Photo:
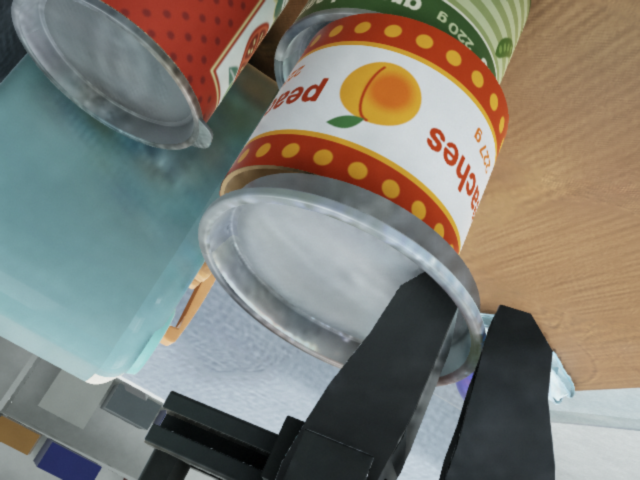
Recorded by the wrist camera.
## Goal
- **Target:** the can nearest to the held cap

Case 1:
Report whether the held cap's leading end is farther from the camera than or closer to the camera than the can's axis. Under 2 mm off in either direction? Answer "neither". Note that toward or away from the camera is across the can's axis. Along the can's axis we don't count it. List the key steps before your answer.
Leading end at (348, 270), can at (328, 245)
Gap along the axis ≈ 14.1 mm
Pushed straight in, it lands at (372, 220)
Its miss has a component of 41.7 px closer to the camera
Scale that way ≈ 1.76 px/mm
Offset = 41.7 / 1.76 = 23.7 mm
So: Closer
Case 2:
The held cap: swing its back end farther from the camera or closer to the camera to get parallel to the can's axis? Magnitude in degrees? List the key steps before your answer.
Leading end at (348, 270)
10 mm back along its center line: (330, 305)
If it were straight, that would be at (330, 308)
The difference has a component of 1.7 px closer to the camera
At about 1.55 px/mm, that's 1.7 / 1.55 = 1.1 mm
Its back end leans asin(1.1 / 10) = 6° that way, so its leading end points farther from the camera
So: Farther, 6 deg
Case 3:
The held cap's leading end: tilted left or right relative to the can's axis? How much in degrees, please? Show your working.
Leading end at (348, 270)
10 mm back along its center line: (330, 305)
If it were straight, that would be at (330, 308)
The difference has a component of 1.3 px left
At about 4.62 px/mm, that's 1.3 / 4.62 = 0.3 mm
Its back end leans asin(0.3 / 10) = 2° that way, so its leading end points right
So: Right, 2 deg
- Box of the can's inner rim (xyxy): [224, 167, 440, 307]
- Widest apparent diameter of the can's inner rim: 237 px
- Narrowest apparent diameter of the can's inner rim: 99 px
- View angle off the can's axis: 66 deg
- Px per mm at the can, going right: 3.7
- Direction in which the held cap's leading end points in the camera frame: [0.42, -0.75, 0.51]
